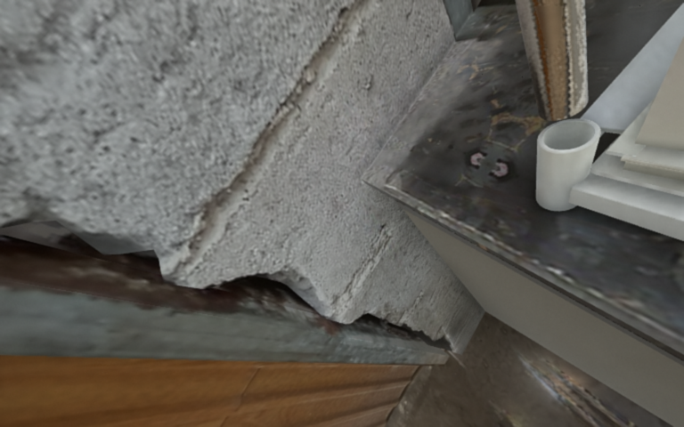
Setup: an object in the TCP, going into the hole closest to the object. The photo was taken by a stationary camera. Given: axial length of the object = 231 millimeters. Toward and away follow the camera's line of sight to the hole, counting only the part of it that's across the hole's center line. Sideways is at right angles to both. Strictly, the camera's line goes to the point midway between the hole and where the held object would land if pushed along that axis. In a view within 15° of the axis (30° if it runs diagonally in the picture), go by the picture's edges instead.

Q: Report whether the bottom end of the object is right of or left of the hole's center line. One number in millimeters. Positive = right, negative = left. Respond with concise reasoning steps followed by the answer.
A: Bottom at (562, 106), hole at (567, 135)
Gap along the axis ≈ 9.2 mm
Pushed straight in, it lands at (560, 122)
Its miss has a component of 8.8 px left
Scale that way ≈ 3.06 px/mm
Offset = 8.8 / 3.06 = 2.9 mm
Answer: -2.9

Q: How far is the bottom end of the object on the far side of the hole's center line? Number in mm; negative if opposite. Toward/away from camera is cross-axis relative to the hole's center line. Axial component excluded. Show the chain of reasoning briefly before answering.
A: Bottom at (562, 106), hole at (567, 135)
Gap along the axis ≈ 9.2 mm
Pushed straight in, it lands at (560, 122)
Its miss has a component of 13.8 px farther from the camera
Scale that way ≈ 1.66 px/mm
Offset = 13.8 / 1.66 = 8.3 mm
Answer: +8.3

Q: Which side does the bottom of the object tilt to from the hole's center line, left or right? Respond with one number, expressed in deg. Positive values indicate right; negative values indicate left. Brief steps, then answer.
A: Bottom at (562, 106)
30 mm back along its center line: (554, 44)
If it were straight, that would be at (569, 38)
The difference has a component of 15.9 px left
At about 4.06 px/mm, that's 15.9 / 4.06 = 3.9 mm
Its top leans asin(3.9 / 30) = 7° that way, so its bottom points right
Answer: +7

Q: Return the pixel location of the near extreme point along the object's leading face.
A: (560, 120)

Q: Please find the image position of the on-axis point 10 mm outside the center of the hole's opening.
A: (569, 118)

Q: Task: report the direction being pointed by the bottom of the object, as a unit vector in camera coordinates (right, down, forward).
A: [0.66, 0.48, 0.58]
